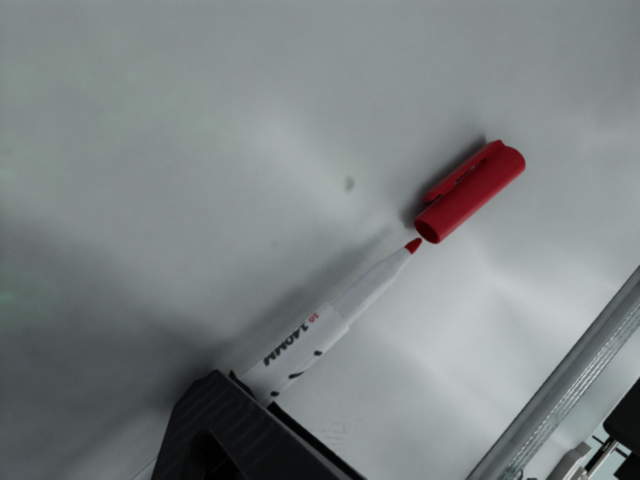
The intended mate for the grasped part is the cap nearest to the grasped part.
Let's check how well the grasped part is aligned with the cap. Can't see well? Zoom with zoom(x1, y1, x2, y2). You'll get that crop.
zoom(330, 190, 460, 320)
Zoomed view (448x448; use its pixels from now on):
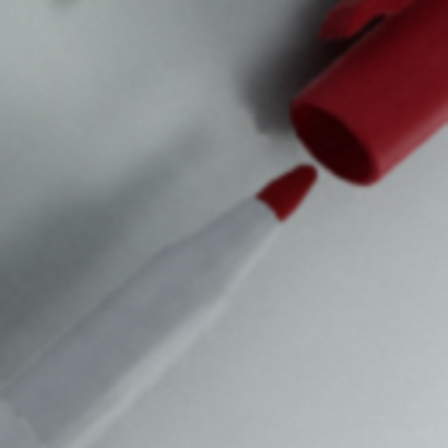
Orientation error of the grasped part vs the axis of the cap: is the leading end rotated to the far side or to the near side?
Far side
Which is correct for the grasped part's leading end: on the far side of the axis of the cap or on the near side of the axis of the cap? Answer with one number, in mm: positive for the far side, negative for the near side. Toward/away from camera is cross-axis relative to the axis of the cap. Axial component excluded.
-2.9
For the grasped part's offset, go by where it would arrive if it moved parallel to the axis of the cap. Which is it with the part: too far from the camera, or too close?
Too close to the camera, 2.9 mm.
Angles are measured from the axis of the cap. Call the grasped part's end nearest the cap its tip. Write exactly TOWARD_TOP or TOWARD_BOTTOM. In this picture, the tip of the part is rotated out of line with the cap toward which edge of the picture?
TOWARD_TOP
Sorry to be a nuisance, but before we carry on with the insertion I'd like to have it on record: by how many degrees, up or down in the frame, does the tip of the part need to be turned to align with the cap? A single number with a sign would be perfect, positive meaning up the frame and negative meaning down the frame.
-2°
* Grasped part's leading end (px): (313, 167)
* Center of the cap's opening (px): (331, 143)
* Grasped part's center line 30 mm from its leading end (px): (71, 390)
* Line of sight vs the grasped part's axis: 64°
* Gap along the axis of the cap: 4.2 mm
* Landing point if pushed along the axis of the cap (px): (346, 139)
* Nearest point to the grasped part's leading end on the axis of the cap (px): (299, 170)
